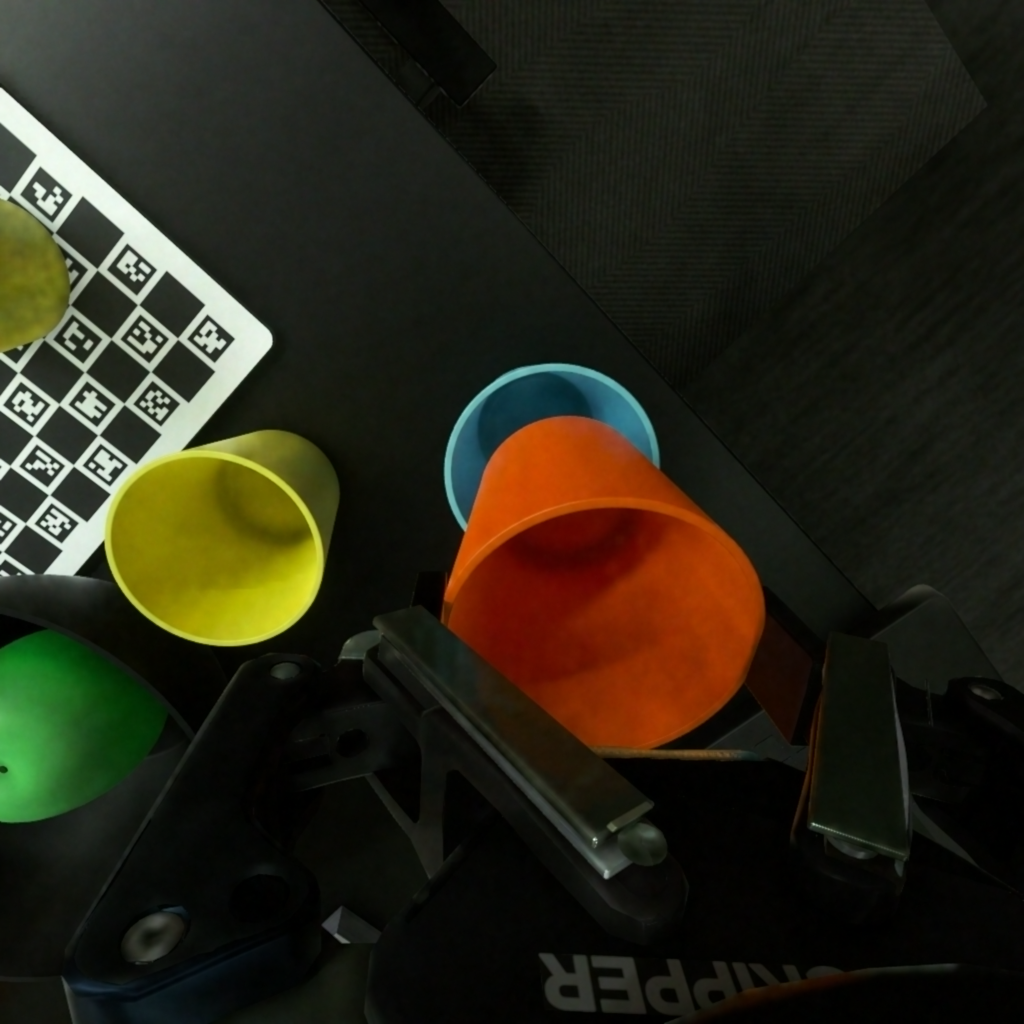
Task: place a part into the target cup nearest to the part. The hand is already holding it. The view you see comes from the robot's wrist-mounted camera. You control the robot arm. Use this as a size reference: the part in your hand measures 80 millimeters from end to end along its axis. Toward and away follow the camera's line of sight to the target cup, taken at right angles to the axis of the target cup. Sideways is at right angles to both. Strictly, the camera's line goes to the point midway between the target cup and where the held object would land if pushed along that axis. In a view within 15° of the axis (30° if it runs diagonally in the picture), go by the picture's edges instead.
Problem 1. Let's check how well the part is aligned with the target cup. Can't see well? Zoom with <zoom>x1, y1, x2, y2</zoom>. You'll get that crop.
<zoom>320, 270, 770, 720</zoom>
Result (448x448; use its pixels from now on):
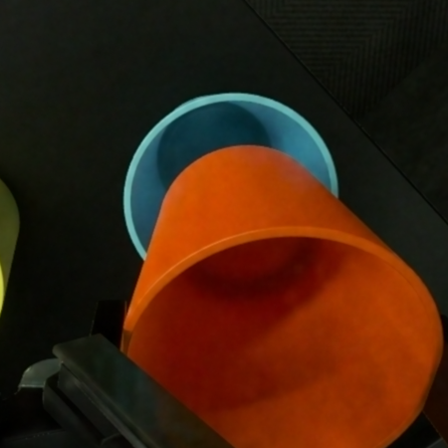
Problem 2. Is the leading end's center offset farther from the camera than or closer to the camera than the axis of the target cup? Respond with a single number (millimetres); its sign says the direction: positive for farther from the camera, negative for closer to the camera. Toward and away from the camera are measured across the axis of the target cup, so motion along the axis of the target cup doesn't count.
4.8
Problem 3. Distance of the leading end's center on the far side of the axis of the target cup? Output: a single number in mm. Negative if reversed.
4.8
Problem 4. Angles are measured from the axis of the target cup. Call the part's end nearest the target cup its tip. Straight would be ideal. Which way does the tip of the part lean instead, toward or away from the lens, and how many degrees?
Toward the lens, 8°
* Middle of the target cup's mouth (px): (232, 202)
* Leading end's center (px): (242, 222)
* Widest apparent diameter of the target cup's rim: 202 px
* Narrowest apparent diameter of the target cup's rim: 191 px
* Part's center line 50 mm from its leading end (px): (262, 302)
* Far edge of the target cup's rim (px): (266, 288)
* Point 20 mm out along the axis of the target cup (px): (238, 219)
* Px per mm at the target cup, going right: 2.8
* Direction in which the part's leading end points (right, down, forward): [-0.04, -0.47, 0.88]
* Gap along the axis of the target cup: 10.6 mm
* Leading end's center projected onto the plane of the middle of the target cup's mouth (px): (238, 213)
